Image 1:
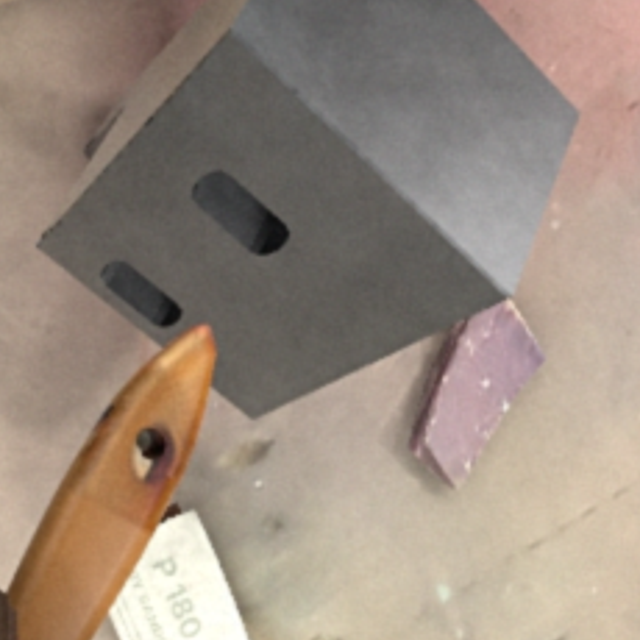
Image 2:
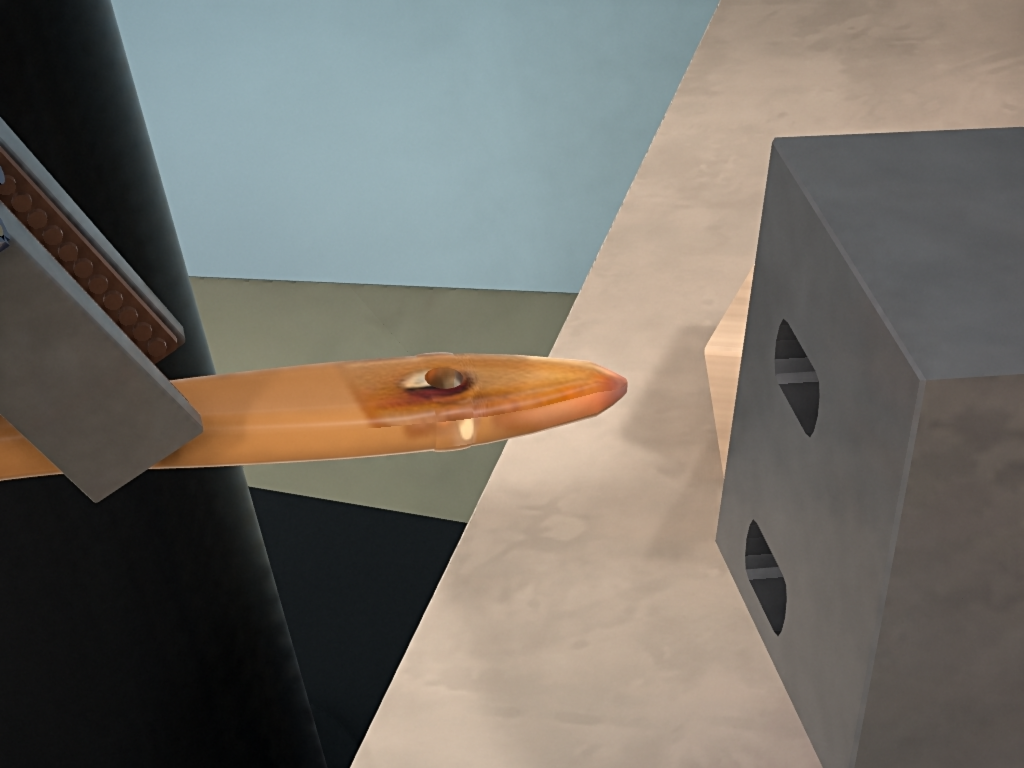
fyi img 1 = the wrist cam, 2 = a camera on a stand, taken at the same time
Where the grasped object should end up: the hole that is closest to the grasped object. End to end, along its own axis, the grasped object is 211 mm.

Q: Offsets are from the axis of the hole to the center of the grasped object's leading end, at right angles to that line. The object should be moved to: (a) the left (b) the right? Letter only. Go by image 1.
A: a
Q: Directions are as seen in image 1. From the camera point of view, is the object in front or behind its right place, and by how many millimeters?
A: In front, 2 mm
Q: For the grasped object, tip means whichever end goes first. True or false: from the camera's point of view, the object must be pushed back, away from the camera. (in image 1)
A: True
